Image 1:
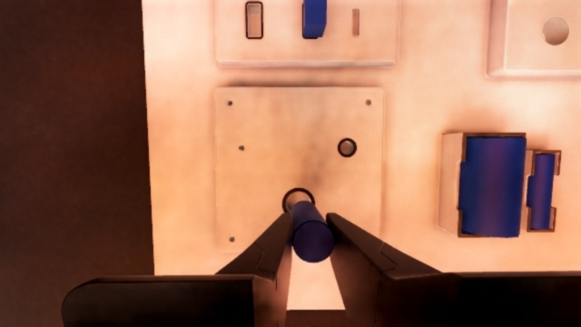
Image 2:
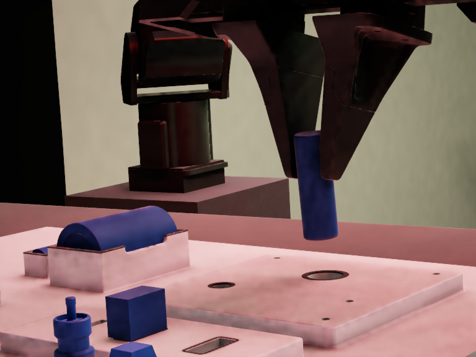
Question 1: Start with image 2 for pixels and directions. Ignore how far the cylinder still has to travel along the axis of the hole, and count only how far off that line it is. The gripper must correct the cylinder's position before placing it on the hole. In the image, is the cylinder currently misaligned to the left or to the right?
To the left

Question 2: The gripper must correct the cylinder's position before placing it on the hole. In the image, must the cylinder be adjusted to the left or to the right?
To the right

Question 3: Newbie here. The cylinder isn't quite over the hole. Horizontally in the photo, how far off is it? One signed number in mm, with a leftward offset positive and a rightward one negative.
+1.1 mm

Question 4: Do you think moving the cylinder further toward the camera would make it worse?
No

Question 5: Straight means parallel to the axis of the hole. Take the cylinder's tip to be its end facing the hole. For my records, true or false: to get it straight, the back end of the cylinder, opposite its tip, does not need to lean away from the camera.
False

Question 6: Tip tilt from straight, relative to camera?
3° away from the camera.

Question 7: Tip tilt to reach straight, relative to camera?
3° toward the camera.

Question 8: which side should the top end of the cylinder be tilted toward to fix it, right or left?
right
